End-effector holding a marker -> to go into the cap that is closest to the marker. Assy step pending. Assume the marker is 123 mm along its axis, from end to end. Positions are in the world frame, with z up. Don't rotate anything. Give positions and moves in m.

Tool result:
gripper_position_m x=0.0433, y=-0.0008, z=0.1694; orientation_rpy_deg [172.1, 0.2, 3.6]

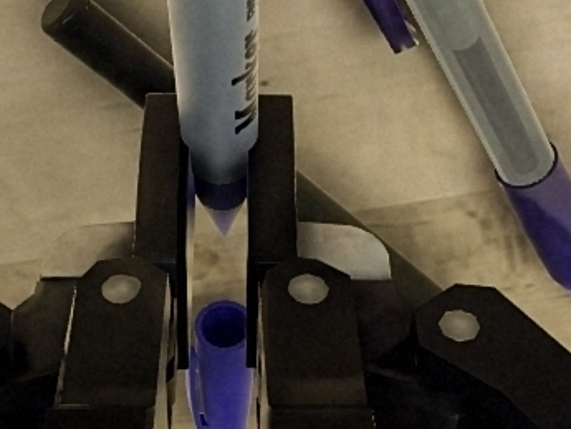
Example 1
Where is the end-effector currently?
x=0.0433, y=-0.0008, z=0.1694

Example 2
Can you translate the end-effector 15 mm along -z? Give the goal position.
x=0.0433, y=-0.0008, z=0.1544
